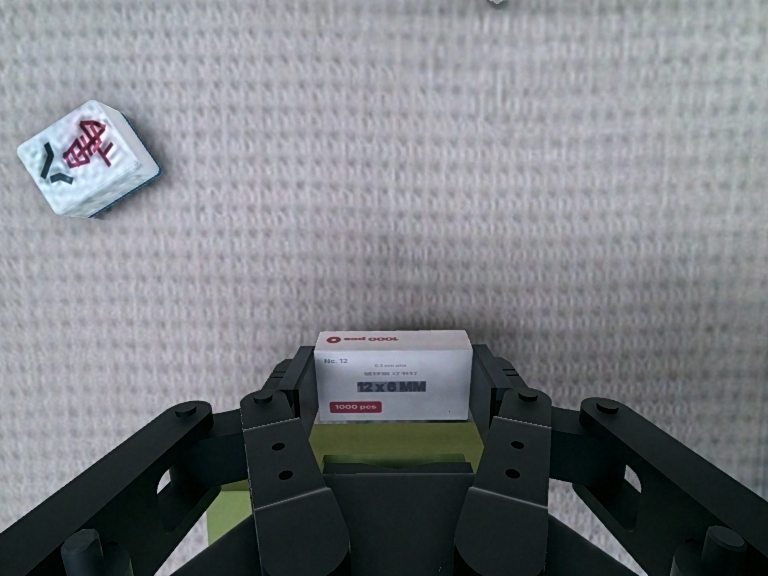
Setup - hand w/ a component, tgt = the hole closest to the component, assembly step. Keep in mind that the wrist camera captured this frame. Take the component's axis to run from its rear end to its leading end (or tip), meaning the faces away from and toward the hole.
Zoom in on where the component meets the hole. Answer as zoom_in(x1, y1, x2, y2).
zoom_in(210, 220, 550, 560)
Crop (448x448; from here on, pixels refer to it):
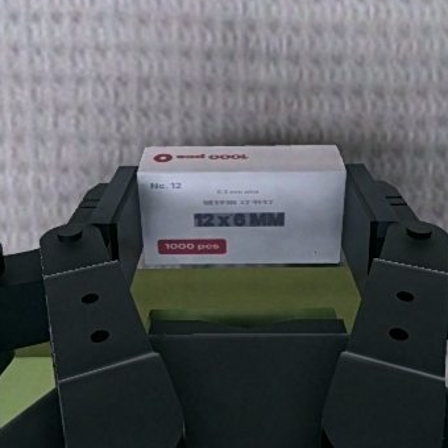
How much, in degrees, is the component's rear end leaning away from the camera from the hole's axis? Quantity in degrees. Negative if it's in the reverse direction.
-15
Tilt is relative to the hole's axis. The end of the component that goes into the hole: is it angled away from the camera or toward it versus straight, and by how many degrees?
Away from the camera, 15°
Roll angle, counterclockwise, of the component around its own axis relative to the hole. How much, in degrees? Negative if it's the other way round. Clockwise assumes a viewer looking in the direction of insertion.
0
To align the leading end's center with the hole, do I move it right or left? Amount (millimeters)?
Left, 0.1 mm
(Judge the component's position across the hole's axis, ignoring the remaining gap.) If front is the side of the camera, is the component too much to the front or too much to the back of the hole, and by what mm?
Too much to the front, 5.3 mm.
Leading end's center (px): [241, 247]
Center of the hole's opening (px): [242, 325]
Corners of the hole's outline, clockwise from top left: [150, 309], [333, 307], [346, 343], [139, 345]
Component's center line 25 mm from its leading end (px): [241, 173]
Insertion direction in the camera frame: [0.01, 0.99, 0.11]
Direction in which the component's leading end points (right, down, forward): [0.01, 0.93, 0.37]
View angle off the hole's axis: 60°
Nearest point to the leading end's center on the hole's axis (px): [241, 240]
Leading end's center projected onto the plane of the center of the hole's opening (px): [242, 334]
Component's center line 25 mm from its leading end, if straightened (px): [240, 164]
